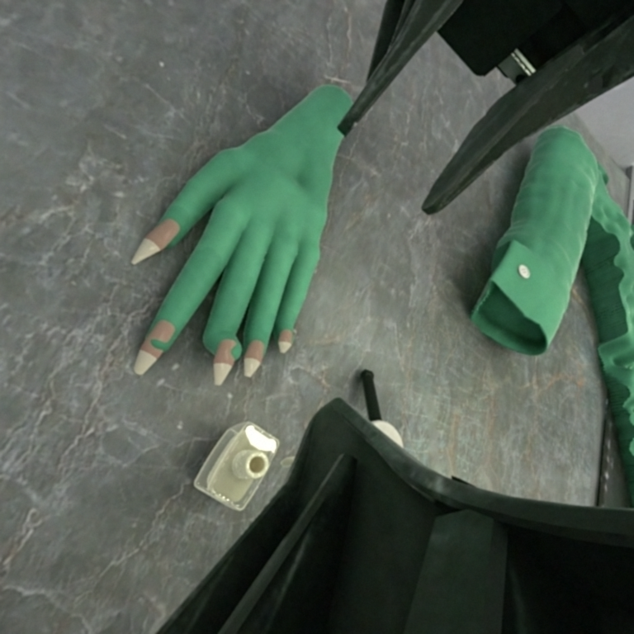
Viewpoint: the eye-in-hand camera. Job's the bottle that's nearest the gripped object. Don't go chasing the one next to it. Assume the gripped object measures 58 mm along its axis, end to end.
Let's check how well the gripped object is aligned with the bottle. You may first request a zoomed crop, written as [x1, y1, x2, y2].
[210, 410, 310, 510]
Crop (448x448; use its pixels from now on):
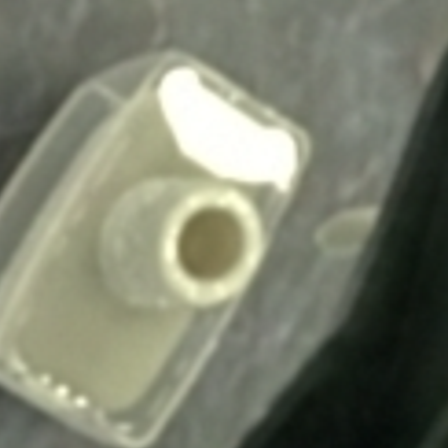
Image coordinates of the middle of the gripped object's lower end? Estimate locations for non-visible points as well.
(328, 235)
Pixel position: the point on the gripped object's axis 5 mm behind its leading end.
(356, 231)
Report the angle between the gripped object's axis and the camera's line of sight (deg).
29°
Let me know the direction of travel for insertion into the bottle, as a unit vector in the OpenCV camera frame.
[-0.50, 0.29, 0.81]
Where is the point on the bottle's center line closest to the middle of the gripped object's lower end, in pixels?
(309, 243)
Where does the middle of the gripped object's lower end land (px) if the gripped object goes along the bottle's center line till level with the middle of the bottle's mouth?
(228, 236)
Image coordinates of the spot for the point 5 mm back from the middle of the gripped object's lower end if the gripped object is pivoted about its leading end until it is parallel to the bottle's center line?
(354, 234)
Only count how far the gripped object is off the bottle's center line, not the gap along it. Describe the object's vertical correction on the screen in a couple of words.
Move it down
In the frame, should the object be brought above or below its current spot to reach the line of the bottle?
Below
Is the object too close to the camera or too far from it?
Too far
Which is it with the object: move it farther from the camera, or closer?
Move it closer to the camera, 1.8 mm.
